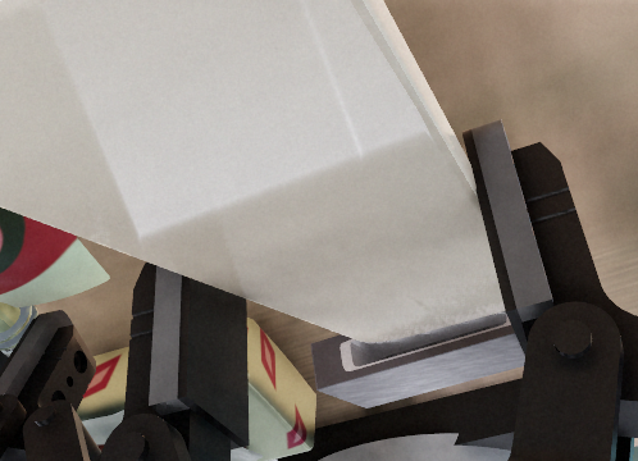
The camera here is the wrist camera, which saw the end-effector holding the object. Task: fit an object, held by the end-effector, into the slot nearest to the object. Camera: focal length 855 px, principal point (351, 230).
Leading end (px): (450, 313)
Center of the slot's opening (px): (425, 333)
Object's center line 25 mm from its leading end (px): (432, 300)
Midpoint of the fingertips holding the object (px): (344, 218)
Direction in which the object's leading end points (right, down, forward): [0.29, 0.22, 0.93]
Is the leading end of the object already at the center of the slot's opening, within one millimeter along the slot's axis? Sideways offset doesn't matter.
No
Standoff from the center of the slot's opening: 16.3 mm
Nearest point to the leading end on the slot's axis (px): (404, 320)
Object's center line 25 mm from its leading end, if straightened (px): (416, 290)
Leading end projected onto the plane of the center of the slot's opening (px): (469, 327)
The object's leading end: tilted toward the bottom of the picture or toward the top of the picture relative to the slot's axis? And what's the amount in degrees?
7.6 degrees up
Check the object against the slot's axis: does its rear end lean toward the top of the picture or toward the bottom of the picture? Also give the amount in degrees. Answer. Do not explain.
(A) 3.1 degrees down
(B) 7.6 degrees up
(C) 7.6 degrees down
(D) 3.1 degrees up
C
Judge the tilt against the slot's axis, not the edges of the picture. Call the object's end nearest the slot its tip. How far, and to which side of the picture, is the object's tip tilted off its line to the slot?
9.3° to the left
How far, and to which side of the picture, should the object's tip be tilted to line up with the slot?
9.3° to the right
